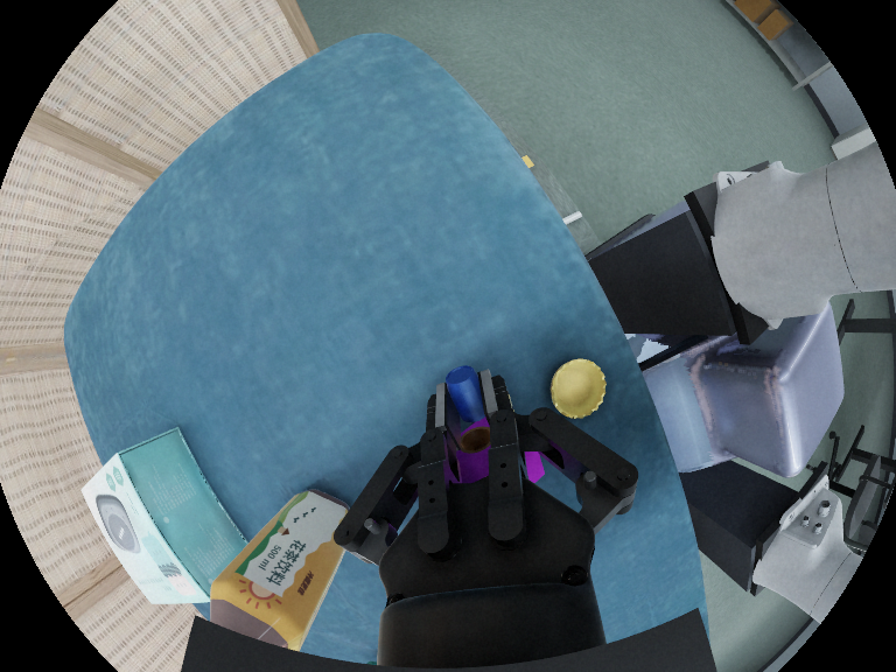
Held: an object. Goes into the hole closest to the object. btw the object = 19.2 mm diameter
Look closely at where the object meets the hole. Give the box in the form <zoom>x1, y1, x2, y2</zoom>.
<zoom>410, 350, 550, 490</zoom>
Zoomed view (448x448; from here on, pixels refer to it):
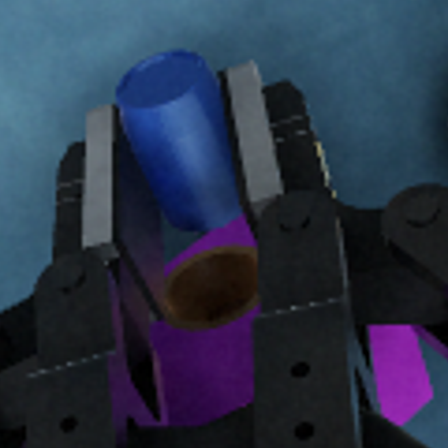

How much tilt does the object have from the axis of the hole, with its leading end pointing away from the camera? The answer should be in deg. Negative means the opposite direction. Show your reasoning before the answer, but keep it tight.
If it were straight, the object would be seen about 56° from end-on
It's seen about 51° from end-on
Its back end leans 56 - 51 = 5° closer to the camera, so its leading end points farther from the camera
=> 5

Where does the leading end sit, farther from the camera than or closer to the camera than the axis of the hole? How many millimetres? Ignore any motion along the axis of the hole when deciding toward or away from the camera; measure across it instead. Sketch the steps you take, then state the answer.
Leading end at [211, 196], hole at [214, 286]
Gap along the axis ≈ 18.8 mm
Pushed straight in, it lands at [241, 268]
Its miss has a component of 5.3 px farther from the camera
Scale that way ≈ 3.07 px/mm
Offset = 5.3 / 3.07 = 1.7 mm
=> 1.7 mm farther

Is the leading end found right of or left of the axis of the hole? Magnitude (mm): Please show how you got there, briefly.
Leading end at [211, 196], hole at [214, 286]
Gap along the axis ≈ 18.8 mm
Pushed straight in, it lands at [241, 268]
Its miss has a component of 32.0 px right
Scale that way ≈ 5.07 px/mm
Offset = 32.0 / 5.07 = 6.3 mm
=> 6.3 mm right

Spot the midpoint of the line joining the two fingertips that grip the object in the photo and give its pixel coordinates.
[189, 144]

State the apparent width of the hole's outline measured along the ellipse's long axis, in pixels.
102

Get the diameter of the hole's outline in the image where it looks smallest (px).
62

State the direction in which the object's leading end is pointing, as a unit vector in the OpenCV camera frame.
[0.35, 0.84, 0.42]

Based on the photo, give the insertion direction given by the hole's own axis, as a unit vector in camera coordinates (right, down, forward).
[0.36, 0.87, 0.33]

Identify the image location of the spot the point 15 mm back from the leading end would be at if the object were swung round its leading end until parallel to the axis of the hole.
[184, 134]

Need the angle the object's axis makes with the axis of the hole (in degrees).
5

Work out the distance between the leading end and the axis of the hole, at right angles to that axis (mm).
6.5
